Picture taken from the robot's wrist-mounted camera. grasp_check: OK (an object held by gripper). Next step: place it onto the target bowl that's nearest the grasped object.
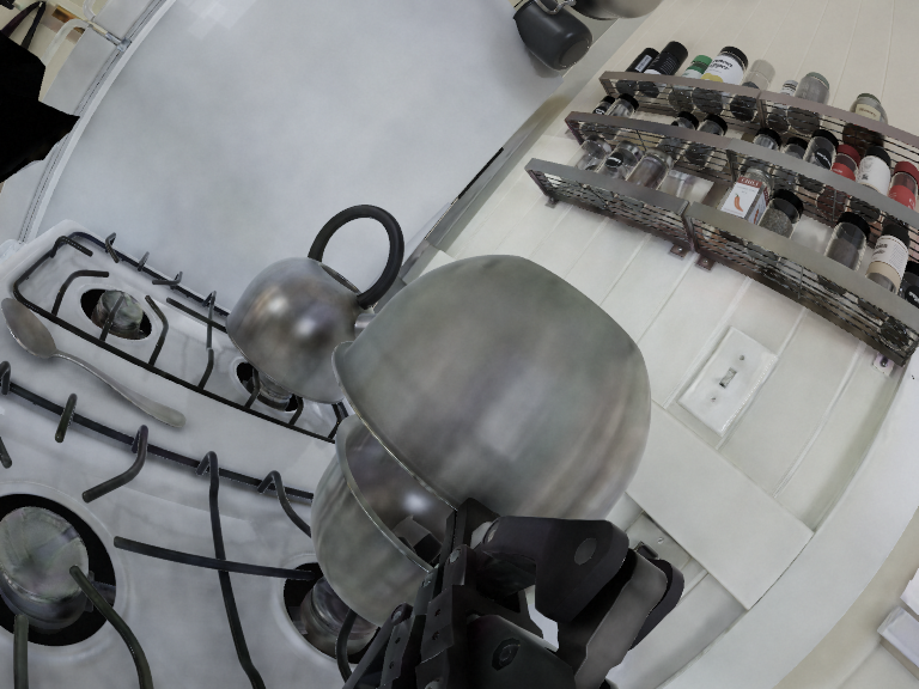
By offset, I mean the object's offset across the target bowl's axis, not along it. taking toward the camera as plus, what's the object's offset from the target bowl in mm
-10 mm
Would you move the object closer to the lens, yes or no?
Yes
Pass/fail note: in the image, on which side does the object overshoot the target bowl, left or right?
Left
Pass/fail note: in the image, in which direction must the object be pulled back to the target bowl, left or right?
Right
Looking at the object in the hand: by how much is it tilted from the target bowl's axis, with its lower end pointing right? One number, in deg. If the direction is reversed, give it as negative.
0.5
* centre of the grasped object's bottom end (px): [469, 442]
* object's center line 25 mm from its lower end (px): [492, 414]
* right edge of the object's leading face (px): [589, 538]
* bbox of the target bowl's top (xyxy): [336, 412, 549, 605]
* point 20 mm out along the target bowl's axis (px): [470, 478]
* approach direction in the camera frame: [-0.62, 0.78, 0.08]
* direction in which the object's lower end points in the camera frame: [-0.61, 0.79, 0.08]
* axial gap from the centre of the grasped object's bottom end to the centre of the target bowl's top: 36 mm
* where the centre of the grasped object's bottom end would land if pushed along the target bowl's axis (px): [437, 479]
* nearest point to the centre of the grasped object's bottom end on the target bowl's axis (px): [485, 461]
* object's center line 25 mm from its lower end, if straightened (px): [492, 414]
